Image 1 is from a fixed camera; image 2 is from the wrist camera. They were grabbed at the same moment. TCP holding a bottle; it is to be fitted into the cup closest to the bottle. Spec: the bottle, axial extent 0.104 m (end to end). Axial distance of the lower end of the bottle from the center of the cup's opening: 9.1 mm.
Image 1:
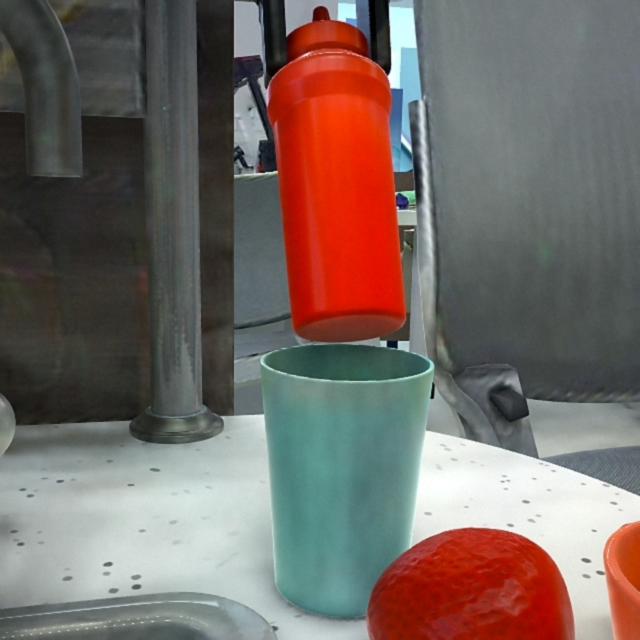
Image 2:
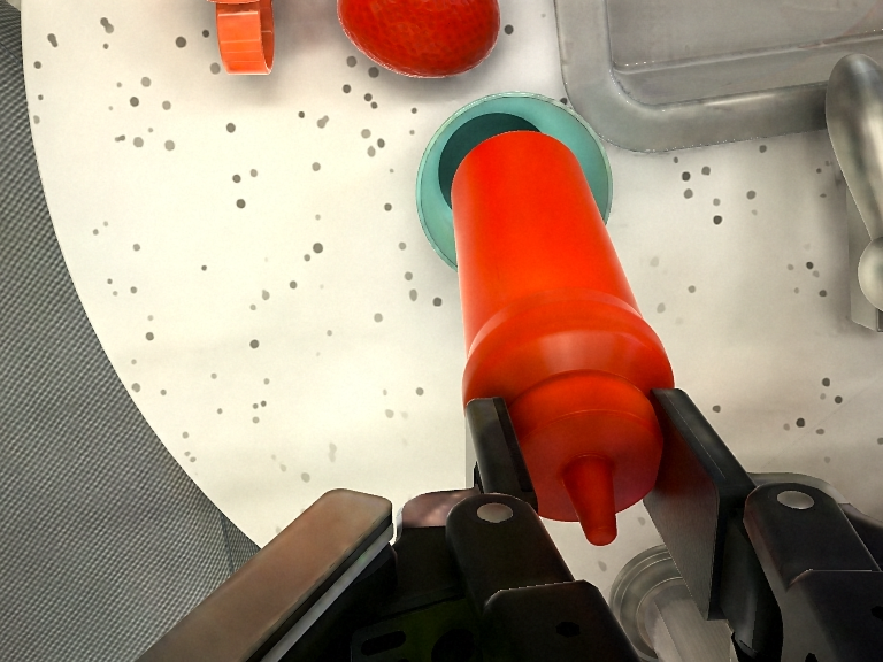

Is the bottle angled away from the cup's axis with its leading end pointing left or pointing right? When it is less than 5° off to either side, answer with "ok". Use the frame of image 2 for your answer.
ok

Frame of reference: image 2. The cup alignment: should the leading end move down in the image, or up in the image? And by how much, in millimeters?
down, 2 mm

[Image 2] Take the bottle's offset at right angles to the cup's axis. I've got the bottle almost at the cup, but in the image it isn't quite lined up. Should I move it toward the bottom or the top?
bottom

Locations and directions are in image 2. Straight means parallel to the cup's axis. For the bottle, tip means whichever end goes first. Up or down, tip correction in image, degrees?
Down 26°
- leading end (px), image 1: (349, 329)
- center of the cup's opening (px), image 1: (346, 360)
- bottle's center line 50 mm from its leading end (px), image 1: (334, 165)
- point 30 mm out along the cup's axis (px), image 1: (349, 252)
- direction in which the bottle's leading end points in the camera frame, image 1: [0.08, 0.96, -0.28]
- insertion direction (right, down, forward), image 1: [-0.02, 0.99, 0.16]
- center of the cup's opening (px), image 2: (514, 193)
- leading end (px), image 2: (516, 187)
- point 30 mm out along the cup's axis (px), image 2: (526, 206)
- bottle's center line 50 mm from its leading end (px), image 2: (549, 319)
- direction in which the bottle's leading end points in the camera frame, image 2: [-0.07, -0.63, 0.78]
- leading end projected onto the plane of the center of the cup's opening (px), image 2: (513, 184)
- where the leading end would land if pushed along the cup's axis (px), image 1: (348, 362)

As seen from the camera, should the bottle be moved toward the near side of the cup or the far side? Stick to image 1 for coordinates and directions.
far

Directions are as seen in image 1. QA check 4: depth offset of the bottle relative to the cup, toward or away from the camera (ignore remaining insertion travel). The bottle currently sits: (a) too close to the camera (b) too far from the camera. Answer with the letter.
a
